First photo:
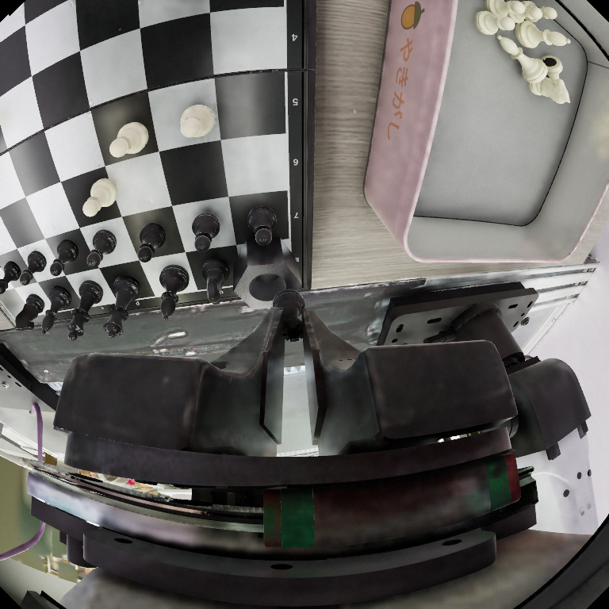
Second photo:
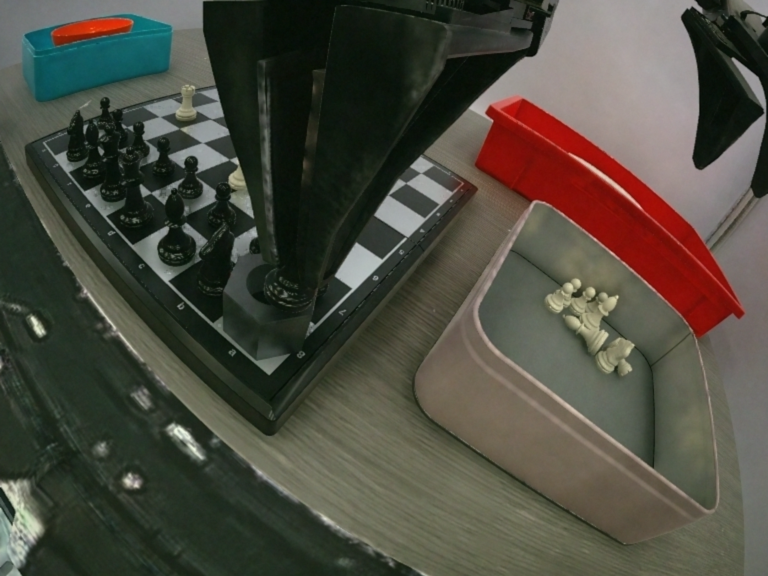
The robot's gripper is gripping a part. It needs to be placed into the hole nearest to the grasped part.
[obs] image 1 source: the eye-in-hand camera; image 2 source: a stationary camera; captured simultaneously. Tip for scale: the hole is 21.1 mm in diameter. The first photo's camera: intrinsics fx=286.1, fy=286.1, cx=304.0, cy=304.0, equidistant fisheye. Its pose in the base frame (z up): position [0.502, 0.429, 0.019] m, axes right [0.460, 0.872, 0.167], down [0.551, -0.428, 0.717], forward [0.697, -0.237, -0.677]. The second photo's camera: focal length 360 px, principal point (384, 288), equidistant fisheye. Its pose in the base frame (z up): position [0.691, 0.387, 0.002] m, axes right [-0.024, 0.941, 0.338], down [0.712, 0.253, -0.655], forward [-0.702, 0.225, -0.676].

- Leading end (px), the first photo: (288, 301)
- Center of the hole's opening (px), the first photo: (267, 287)
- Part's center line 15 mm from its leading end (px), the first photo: (291, 318)
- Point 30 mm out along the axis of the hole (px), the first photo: (272, 329)
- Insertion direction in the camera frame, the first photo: [-0.17, -0.72, 0.68]
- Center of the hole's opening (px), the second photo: (273, 283)
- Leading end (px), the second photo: (287, 295)
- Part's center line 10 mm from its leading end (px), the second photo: (295, 273)
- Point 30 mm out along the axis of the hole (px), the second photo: (285, 221)
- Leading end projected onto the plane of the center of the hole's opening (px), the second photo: (284, 307)
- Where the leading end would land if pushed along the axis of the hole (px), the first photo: (286, 293)

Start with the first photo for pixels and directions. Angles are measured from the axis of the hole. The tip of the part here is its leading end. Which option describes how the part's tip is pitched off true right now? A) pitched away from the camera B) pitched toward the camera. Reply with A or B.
A

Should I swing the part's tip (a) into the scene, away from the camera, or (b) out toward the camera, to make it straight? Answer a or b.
b

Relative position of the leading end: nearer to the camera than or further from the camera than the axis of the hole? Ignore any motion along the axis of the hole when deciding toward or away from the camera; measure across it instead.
Further

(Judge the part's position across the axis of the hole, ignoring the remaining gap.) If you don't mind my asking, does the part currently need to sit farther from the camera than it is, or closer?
closer

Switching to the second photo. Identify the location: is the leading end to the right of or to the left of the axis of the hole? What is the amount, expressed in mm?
6 mm right

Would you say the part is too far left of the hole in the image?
No
